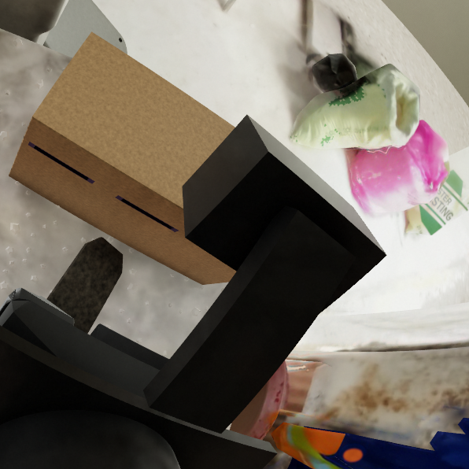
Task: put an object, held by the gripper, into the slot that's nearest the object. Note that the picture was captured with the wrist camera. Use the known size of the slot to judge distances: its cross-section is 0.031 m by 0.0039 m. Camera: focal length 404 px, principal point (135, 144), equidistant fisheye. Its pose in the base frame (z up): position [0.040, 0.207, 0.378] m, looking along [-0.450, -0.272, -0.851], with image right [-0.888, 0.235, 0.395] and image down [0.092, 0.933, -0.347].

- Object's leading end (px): (112, 245)
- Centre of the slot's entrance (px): (147, 214)
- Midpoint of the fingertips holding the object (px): (64, 321)
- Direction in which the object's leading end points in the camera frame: [0.48, -0.73, 0.48]
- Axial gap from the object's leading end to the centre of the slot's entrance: 20 mm
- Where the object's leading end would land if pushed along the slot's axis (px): (127, 212)
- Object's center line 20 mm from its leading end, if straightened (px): (95, 280)
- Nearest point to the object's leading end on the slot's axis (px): (132, 249)
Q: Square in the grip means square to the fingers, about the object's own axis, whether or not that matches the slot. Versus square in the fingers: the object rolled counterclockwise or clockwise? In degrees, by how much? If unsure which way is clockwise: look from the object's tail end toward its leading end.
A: 17.3 degrees clockwise
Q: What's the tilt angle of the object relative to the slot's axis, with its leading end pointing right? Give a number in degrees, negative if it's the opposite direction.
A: 6.4
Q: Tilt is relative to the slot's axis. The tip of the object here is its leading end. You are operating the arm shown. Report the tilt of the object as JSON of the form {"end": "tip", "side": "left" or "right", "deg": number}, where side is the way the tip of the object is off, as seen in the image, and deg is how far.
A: {"end": "tip", "side": "right", "deg": 6.4}
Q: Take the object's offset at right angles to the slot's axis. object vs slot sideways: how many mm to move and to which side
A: 10 mm, right
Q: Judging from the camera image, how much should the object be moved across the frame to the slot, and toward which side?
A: 10 mm toward the right
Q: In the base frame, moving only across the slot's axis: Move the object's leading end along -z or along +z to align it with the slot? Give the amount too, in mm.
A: 12 mm +z
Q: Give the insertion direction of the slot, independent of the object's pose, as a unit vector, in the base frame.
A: [-0.64, -0.77, 0.00]
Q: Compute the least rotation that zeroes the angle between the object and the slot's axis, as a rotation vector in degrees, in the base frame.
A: [1, -1, 6]
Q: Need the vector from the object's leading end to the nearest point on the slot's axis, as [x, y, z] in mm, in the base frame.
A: [-5.2, 4.3, 12.4]
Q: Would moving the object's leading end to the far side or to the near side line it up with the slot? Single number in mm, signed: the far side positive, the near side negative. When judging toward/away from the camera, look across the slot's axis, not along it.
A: -10
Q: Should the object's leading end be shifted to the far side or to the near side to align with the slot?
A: Near side
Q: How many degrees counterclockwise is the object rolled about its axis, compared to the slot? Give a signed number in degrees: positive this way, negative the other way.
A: -19.0
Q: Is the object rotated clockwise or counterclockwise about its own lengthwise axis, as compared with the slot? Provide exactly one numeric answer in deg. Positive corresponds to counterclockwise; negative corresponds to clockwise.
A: -19.0
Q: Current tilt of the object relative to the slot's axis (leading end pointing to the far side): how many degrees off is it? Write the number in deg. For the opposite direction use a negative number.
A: 0.0
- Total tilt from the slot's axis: 6.4 degrees
